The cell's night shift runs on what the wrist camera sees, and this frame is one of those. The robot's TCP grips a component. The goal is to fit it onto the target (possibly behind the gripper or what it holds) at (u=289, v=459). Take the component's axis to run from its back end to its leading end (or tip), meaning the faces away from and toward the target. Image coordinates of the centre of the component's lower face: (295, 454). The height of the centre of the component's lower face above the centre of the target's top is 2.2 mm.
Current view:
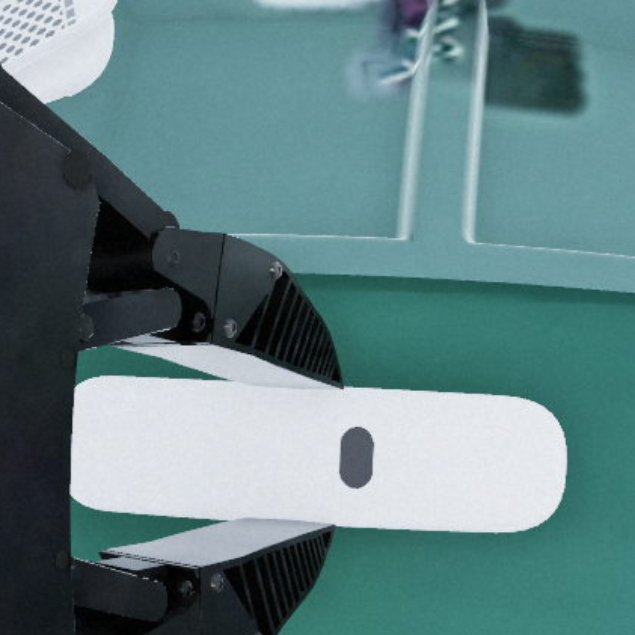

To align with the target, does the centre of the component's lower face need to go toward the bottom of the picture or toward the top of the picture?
down
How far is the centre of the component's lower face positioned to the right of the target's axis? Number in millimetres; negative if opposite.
+2.2
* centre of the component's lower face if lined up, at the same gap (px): (288, 460)
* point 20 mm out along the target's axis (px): (276, 463)
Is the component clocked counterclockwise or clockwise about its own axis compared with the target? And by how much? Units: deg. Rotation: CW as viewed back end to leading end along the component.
0°
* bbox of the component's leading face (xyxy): [61, 376, 563, 531]
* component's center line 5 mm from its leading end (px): (292, 454)
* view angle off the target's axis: 10°
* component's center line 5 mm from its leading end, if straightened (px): (292, 454)
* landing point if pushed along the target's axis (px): (297, 453)
